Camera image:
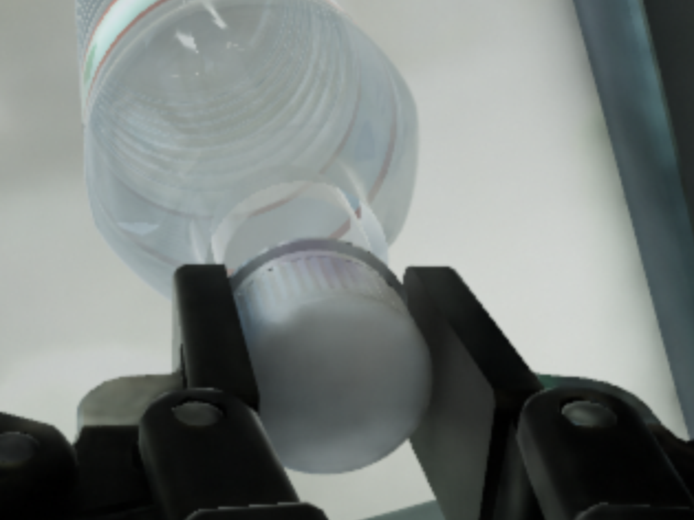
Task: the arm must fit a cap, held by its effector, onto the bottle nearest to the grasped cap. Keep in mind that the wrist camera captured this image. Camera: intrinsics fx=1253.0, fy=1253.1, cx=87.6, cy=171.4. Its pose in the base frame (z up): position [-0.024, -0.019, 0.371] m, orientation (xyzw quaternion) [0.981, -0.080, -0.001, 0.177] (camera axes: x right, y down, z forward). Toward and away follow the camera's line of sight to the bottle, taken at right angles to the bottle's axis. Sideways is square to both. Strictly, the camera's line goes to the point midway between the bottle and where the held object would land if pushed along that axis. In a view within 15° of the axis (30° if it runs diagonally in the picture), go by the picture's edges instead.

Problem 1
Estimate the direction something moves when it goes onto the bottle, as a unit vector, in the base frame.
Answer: [0.00, 0.00, -1.00]
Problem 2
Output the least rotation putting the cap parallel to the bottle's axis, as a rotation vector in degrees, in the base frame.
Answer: [2, 1, 0]
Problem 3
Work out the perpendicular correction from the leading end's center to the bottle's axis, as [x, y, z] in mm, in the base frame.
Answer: [1.4, 1.9, 0.0]
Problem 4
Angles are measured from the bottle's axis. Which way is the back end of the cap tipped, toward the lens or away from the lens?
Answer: Toward the lens
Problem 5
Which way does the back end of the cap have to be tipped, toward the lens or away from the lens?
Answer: Away from the lens
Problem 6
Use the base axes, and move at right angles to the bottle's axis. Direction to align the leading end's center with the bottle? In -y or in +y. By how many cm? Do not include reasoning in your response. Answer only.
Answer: +y, 0.19 cm
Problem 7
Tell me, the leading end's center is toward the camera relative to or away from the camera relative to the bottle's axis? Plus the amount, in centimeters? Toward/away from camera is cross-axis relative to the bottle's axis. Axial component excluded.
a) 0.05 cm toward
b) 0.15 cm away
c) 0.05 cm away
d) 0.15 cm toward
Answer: b
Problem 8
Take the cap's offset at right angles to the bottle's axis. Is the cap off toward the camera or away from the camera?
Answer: away from the camera
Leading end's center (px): (308, 330)
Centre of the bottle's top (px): (296, 267)
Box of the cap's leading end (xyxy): [207, 235, 410, 419]
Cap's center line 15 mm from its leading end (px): (329, 383)
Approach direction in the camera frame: [-0.03, -0.35, 0.94]
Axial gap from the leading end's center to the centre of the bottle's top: 1.55 cm
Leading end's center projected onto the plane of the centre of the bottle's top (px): (288, 280)
